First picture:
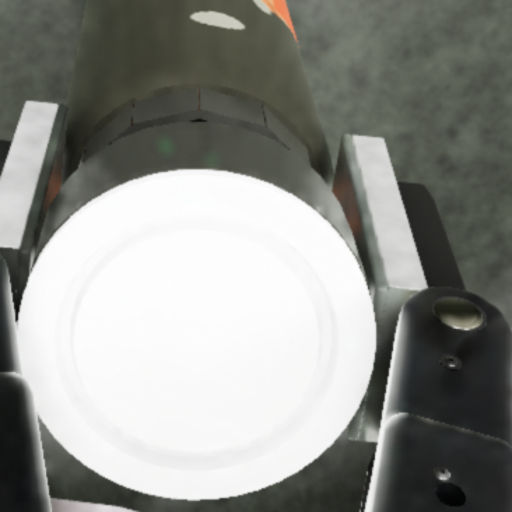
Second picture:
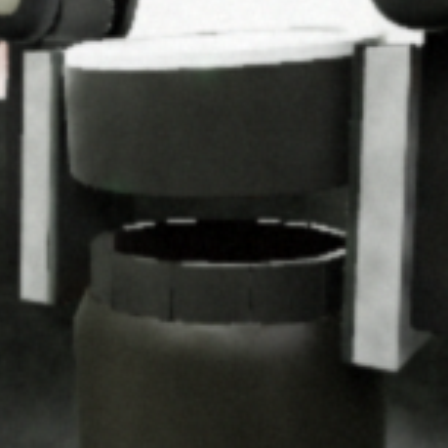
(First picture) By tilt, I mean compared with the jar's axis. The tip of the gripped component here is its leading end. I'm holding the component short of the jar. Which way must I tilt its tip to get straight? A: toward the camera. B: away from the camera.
A
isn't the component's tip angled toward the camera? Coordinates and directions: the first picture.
no
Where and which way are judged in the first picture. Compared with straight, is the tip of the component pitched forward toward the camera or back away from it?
The tip is pitched back away from the camera.
